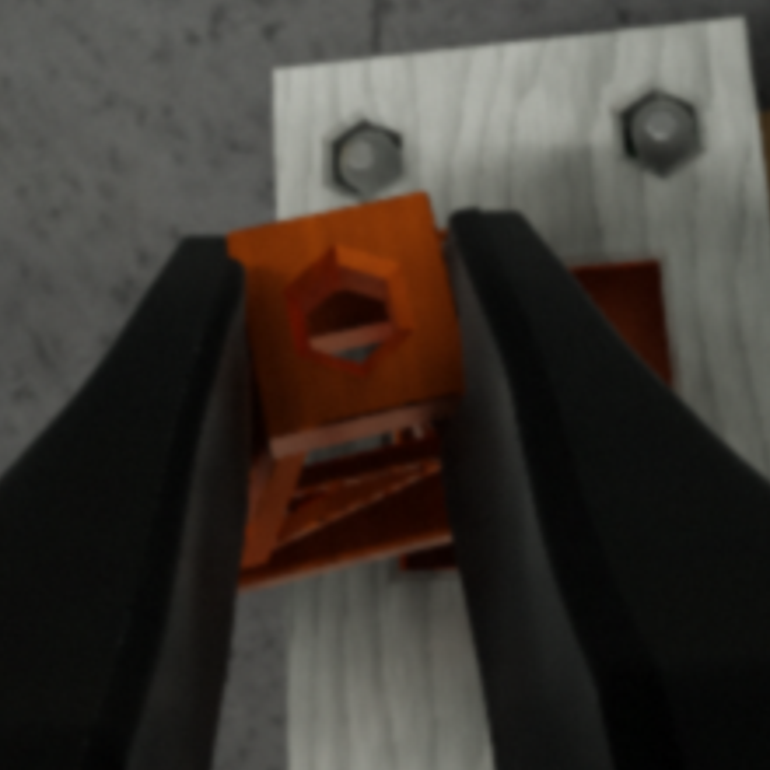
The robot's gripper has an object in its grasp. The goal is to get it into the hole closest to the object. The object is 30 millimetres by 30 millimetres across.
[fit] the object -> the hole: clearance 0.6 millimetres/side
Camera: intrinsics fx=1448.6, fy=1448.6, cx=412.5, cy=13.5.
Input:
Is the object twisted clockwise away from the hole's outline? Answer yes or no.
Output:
No
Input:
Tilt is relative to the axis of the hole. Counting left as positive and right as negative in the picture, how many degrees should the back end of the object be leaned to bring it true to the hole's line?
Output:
14°
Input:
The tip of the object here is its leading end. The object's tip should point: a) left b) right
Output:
b
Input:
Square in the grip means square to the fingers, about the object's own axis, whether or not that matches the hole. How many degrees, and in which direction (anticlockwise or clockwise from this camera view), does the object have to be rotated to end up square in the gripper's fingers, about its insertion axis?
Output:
11°, clockwise
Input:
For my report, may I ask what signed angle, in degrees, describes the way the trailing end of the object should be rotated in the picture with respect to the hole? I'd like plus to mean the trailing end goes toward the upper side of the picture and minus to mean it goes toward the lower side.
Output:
-9°
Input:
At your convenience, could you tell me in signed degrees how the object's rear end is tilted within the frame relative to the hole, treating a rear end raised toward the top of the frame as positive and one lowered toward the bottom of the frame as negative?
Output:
+9°
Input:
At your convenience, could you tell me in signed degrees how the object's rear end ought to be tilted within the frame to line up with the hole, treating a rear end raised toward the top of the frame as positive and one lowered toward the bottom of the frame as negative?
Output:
-9°
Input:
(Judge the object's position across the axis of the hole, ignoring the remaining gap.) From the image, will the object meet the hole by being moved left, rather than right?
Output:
No
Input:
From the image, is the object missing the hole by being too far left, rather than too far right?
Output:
Yes
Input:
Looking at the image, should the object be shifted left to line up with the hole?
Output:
No
